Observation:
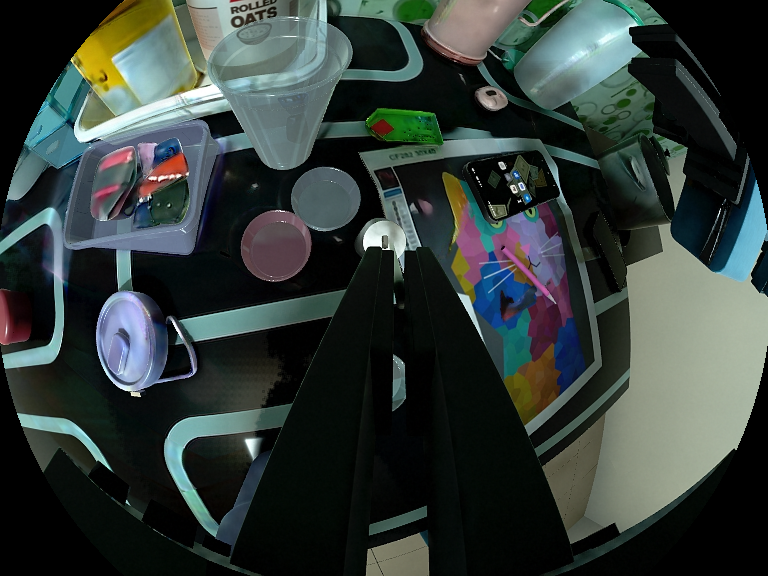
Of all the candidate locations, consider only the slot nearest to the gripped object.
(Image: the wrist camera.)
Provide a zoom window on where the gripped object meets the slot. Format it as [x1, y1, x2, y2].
[330, 190, 430, 290]
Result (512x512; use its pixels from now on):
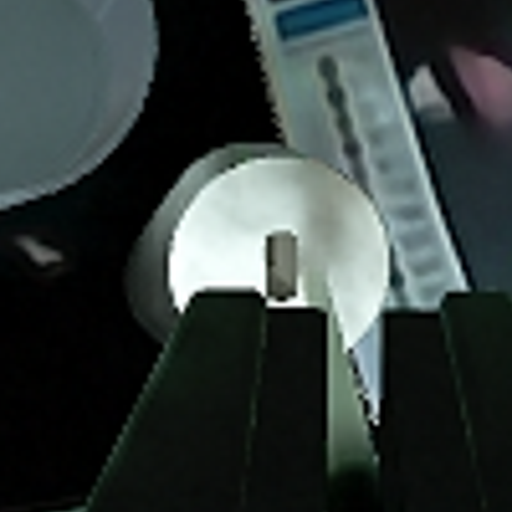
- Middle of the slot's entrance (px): [281, 266]
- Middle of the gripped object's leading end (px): [318, 300]
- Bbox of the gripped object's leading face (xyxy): [302, 268, 333, 330]
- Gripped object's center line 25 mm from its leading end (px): [322, 324]
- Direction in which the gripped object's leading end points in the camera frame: [0.01, -0.25, 0.97]
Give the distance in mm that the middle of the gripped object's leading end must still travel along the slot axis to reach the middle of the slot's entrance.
Unclear when looking along the axis: roughly 1 to 20 mm. A look from the side would help.
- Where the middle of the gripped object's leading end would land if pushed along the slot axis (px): [310, 290]
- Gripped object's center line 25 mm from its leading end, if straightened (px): [349, 337]
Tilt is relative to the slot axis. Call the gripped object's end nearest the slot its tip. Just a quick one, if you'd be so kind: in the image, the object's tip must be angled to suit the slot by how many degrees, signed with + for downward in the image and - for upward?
-3°
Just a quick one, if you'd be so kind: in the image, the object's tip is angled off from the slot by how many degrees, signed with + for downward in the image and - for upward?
+3°
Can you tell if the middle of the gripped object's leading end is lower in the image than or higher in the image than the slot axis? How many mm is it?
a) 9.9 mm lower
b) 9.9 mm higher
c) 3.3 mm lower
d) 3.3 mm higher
c
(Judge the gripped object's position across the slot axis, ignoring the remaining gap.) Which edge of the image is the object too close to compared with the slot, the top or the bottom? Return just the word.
bottom
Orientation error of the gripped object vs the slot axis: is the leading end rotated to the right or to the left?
Right
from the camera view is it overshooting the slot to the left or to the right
to the right
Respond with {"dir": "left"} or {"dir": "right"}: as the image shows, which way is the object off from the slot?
{"dir": "right"}
